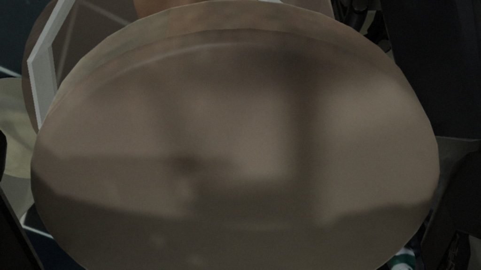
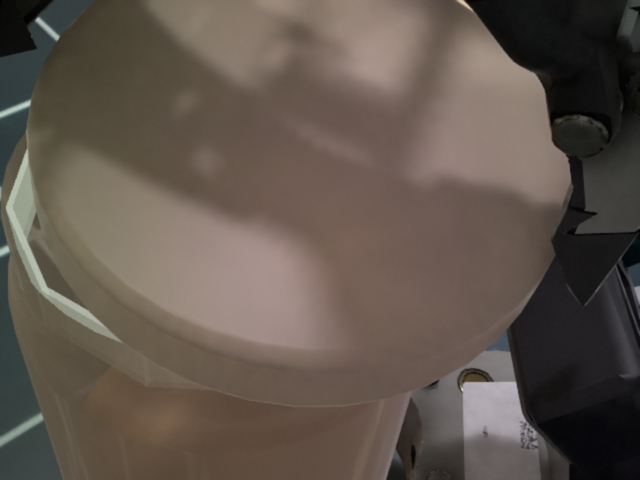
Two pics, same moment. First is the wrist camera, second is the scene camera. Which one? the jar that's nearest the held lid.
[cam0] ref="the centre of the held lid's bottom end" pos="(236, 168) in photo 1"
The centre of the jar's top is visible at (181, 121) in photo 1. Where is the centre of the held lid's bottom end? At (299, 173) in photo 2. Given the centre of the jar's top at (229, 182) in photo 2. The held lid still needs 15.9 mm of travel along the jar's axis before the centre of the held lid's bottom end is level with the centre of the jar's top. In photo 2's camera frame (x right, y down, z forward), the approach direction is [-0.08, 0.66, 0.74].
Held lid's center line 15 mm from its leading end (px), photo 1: (237, 207)
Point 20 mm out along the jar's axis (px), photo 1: (167, 159)
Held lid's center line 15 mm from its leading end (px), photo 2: (309, 126)
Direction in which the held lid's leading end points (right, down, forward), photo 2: [-0.15, 0.55, 0.82]
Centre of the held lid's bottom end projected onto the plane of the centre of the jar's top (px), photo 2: (295, 224)
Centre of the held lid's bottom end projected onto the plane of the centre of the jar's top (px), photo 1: (240, 137)

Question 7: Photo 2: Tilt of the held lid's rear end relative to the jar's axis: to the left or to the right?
Right

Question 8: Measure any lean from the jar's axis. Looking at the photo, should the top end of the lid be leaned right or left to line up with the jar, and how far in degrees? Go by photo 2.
Left, 3.9°

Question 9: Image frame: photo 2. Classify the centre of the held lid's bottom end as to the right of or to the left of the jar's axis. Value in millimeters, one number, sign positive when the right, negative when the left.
15.4

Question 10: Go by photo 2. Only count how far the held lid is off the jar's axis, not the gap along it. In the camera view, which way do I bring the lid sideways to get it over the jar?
To the left

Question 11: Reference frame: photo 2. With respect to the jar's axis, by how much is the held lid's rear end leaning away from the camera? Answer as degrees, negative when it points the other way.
-7.6

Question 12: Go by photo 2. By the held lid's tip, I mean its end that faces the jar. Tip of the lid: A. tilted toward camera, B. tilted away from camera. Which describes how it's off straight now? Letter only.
B

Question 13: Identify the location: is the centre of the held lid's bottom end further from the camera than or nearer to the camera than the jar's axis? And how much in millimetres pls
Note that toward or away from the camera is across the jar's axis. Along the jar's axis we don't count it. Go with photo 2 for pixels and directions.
Nearer, 12.5 mm
